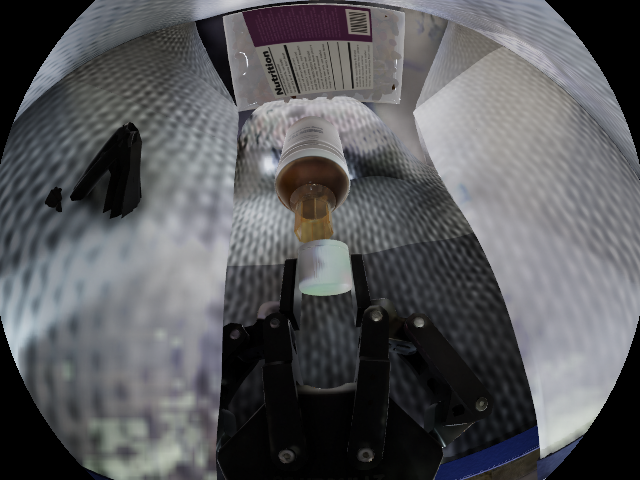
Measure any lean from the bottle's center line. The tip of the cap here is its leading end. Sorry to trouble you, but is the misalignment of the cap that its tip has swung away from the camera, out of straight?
No
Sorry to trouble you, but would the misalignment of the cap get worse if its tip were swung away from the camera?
No
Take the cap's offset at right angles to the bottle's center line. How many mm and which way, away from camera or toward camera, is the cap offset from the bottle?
1.8 mm toward the camera.
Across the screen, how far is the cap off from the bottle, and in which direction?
5.4 mm to the right
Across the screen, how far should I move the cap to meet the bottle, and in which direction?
5.4 mm to the left
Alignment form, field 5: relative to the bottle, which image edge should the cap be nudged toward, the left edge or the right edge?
Left edge
